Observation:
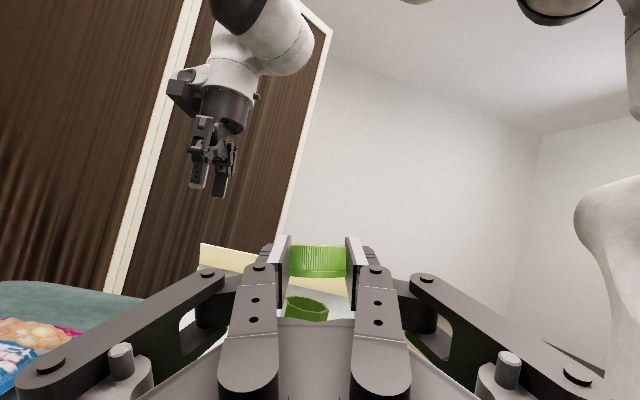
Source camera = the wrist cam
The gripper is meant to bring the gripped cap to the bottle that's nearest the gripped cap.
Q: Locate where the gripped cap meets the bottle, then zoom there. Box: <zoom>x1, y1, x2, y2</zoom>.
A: <zoom>250, 230, 370, 350</zoom>
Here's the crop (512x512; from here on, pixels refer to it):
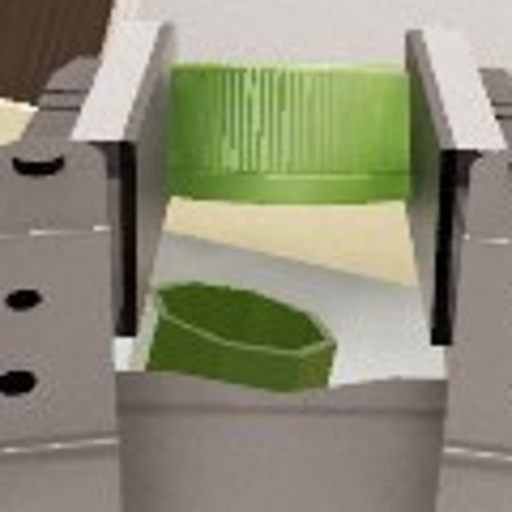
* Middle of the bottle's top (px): (241, 314)
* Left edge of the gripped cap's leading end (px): (164, 192)
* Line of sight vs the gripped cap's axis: 86 deg
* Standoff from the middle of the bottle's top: 16.7 mm
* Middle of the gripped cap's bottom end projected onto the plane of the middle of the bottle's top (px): (254, 329)

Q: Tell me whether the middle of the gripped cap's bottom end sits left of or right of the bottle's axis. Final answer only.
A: Right

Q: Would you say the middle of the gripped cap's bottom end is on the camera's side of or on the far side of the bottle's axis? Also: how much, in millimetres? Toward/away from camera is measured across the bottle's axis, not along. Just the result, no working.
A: Camera's side, 4.2 mm

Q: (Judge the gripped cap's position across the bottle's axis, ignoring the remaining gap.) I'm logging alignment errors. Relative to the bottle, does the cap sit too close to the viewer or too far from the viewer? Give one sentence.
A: It sits too close to the viewer.

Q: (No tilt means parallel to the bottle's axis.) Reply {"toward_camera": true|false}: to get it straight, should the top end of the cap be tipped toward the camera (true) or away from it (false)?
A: {"toward_camera": true}

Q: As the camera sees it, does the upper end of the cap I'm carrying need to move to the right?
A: Yes

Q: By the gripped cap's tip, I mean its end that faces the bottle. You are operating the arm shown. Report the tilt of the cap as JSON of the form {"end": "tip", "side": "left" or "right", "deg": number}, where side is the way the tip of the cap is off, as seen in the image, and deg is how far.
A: {"end": "tip", "side": "right", "deg": 13}
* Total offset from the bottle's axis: 4.6 mm
